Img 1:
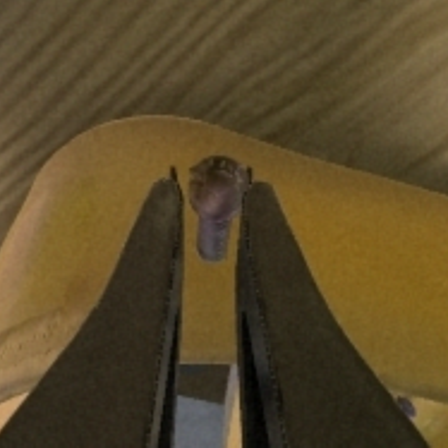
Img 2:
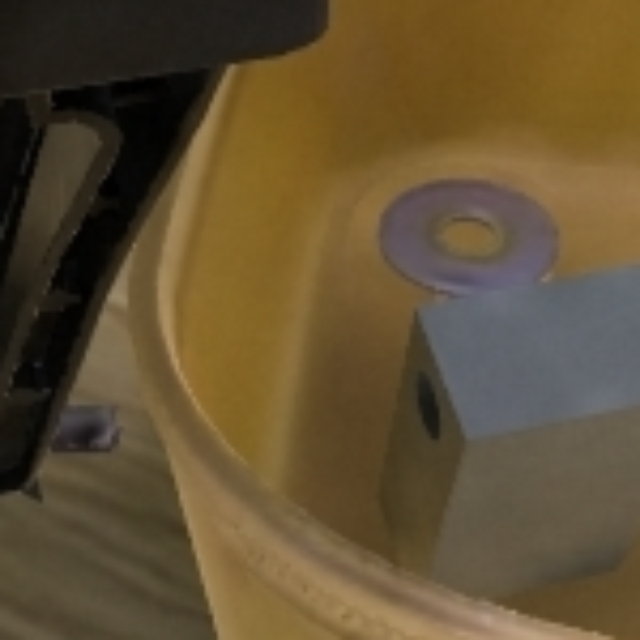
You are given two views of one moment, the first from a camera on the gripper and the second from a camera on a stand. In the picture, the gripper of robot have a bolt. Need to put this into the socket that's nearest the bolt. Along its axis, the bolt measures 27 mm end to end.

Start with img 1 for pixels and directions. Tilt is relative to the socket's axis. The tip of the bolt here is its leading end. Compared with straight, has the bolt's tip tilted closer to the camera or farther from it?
Farther from the camera.
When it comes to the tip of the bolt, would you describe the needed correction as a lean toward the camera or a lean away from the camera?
Toward
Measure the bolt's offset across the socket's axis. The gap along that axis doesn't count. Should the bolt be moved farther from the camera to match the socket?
Yes
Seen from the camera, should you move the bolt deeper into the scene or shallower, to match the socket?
Deeper
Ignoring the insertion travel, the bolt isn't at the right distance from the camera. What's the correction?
Move it farther from the camera.
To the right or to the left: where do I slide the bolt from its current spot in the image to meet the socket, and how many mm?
To the left, 4.1 mm
